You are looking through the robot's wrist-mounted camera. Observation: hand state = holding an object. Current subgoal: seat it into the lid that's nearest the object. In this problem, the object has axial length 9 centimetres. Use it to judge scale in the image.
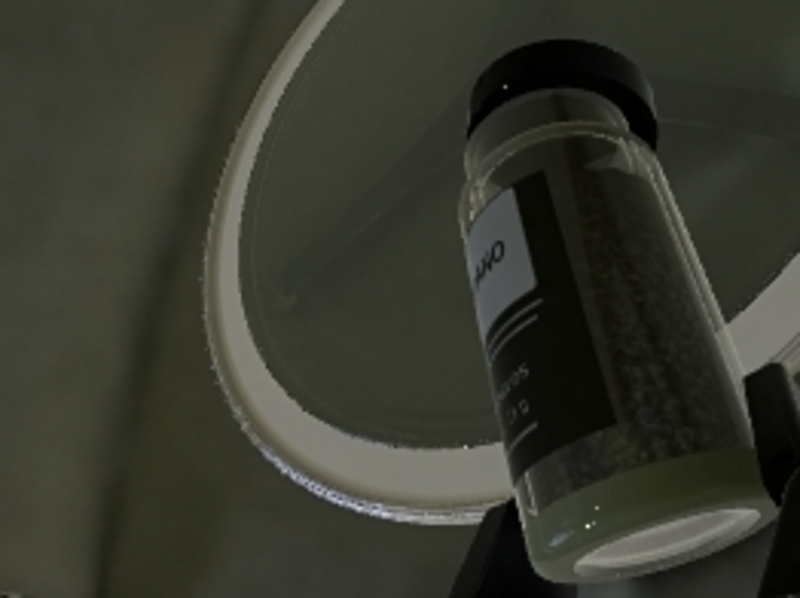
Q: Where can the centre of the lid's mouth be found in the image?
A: (562, 143)

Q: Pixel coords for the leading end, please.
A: (547, 152)

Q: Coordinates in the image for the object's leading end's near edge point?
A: (544, 89)

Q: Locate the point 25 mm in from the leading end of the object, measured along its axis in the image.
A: (573, 238)

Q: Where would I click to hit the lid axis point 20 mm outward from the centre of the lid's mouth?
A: (565, 211)

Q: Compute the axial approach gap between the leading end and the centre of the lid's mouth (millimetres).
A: 6

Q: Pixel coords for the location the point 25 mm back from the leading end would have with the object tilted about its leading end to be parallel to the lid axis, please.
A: (550, 243)

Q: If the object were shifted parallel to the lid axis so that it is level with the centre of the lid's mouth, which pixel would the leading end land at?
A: (547, 133)

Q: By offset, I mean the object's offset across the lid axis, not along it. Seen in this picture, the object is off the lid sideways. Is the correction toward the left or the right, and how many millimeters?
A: Toward the right, 3 mm

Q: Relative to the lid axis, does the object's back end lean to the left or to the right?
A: Right

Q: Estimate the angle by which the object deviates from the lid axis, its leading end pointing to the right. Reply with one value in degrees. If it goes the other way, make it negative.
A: -11

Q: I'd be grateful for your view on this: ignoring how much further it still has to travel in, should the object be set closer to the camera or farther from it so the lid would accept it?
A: farther

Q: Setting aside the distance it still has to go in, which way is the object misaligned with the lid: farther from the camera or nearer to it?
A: Nearer

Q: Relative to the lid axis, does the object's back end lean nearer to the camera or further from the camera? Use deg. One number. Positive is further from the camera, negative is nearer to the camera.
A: -2

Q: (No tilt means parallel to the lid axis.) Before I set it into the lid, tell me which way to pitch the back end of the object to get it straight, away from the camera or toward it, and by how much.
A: Away from the camera by 2°
